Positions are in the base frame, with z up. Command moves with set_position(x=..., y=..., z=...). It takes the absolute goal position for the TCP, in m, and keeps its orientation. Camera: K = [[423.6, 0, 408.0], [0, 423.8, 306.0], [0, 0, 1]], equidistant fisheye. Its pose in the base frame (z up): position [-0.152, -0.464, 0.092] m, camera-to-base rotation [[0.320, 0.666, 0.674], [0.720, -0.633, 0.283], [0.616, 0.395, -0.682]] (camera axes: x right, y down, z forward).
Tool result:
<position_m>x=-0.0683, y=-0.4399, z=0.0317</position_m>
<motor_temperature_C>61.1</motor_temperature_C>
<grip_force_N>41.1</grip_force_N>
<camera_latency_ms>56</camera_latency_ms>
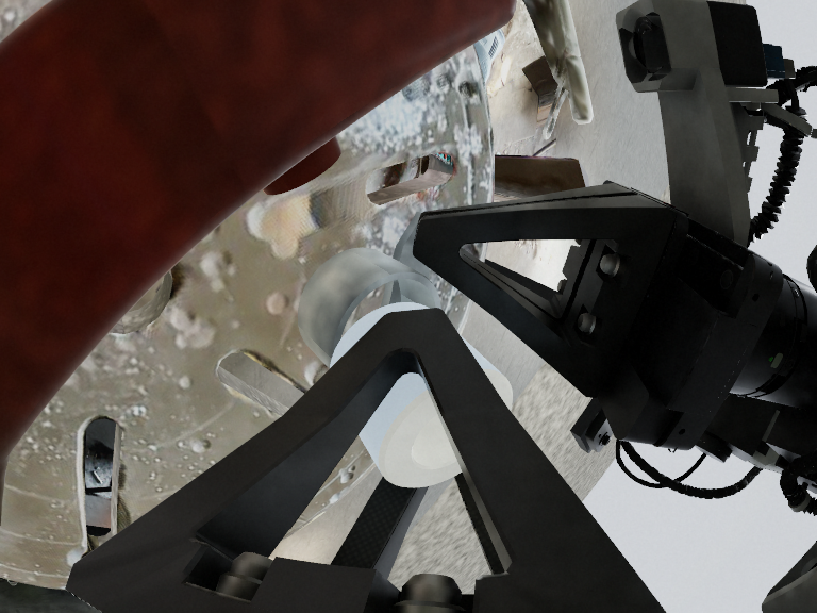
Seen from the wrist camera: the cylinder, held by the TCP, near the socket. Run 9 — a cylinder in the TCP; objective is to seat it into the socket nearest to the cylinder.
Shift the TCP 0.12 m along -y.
set_position(x=-0.0683, y=-0.5599, z=0.0317)

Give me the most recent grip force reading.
41.1 N

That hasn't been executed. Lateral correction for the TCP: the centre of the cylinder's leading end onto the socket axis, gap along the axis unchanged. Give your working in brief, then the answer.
Now at x=-0.0683, y=-0.4399, z=0.0317
Move by x=0.0043, y=0.0067, z=0.0000
x: -0.0683 + 0.0043 = -0.0640
y: -0.4399 + 0.0067 = -0.4332
z: 0.0317 + 0.0000 = 0.0317
Answer: set_position(x=-0.0640, y=-0.4332, z=0.0317)
